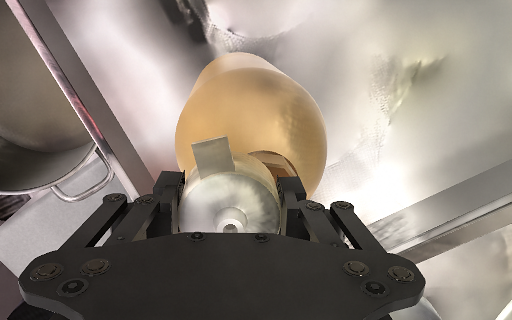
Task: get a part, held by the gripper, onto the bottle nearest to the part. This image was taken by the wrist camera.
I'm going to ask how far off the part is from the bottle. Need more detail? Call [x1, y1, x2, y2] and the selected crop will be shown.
[80, 60, 340, 320]
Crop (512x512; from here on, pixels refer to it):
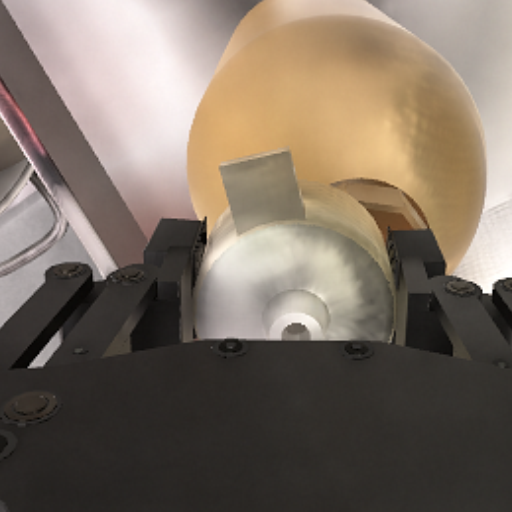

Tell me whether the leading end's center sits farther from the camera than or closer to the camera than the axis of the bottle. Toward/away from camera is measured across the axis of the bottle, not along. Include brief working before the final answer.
Leading end at (296, 264), bottle at (365, 269)
Gap along the axis ≈ 4.1 mm
Pushed straight on, it lands at (296, 257)
Its miss has a component of 20.0 px closer to the camera
Scale that way ≈ 4.44 px/mm
Offset = 20.0 / 4.44 = 4.5 mm
Answer: closer

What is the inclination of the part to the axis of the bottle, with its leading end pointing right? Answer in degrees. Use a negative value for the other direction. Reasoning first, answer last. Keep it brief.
Leading end at (296, 264)
30 mm back along its center line: (296, 336)
If it were straight, that would be at (296, 333)
The difference has a component of 0.8 px left
At about 5.95 px/mm, that's 0.8 / 5.95 = 0.1 mm
Its back end leans asin(0.1 / 30) = 0° that way
Answer: 0

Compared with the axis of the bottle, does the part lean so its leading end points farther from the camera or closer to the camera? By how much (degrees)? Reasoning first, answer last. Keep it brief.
If it were straight, the part would be seen about 23° from end-on
It's seen about 24° from end-on
Its back end leans 24 - 23 = 1° farther from the camera, so its leading end points closer to the camera
Answer: closer, 1 deg
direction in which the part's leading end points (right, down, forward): [-0.06, -0.33, 0.94]
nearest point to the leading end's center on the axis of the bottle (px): (366, 276)
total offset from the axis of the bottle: 14.7 mm
